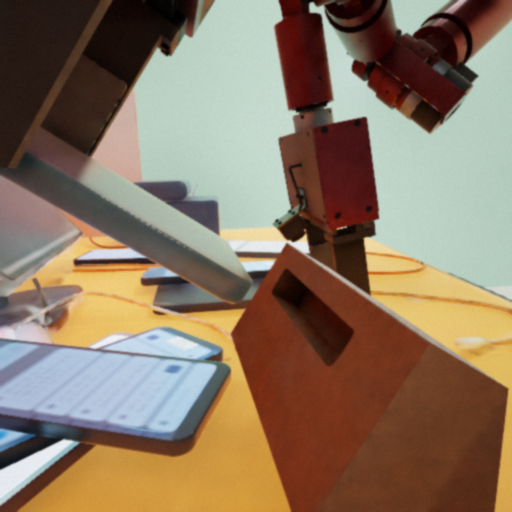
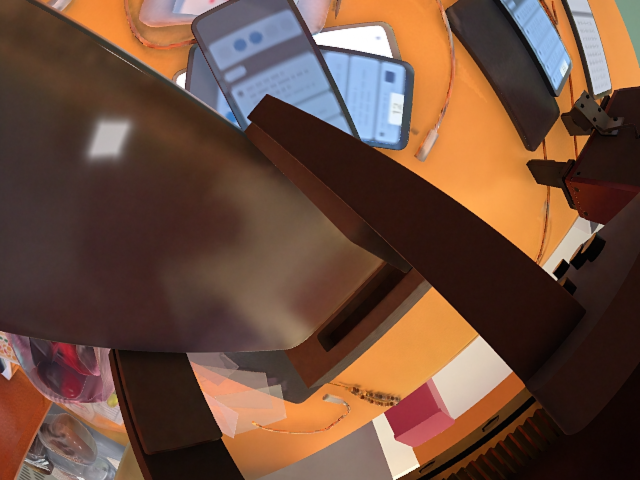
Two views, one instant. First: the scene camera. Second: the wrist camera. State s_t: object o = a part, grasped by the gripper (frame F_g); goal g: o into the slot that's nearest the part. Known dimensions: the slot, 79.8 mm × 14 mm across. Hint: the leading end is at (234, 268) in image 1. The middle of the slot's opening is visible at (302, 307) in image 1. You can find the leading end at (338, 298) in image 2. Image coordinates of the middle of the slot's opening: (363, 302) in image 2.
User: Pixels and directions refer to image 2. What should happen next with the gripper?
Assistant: It's lined up and straight, so slide it straight in.
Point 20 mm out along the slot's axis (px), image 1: (260, 283)
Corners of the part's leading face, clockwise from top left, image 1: (229, 242), (257, 284), (241, 308), (219, 258)
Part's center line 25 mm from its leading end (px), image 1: (174, 233)
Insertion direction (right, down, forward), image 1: [0.83, 0.48, 0.27]
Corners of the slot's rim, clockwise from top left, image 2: (401, 246), (418, 262), (327, 353), (315, 336)
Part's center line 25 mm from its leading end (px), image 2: (311, 293)
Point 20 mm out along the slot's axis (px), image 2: (349, 300)
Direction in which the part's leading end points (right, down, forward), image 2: [0.52, 0.26, 0.81]
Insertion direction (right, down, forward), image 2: [0.54, 0.27, 0.80]
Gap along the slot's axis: 31.6 mm
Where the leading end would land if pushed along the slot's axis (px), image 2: (363, 302)
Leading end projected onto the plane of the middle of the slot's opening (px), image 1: (302, 307)
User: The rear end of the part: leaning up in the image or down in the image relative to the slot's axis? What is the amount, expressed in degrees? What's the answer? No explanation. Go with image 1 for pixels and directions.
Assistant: 1 degree up
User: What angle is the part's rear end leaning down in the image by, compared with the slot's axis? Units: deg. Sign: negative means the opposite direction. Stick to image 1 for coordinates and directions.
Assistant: -1
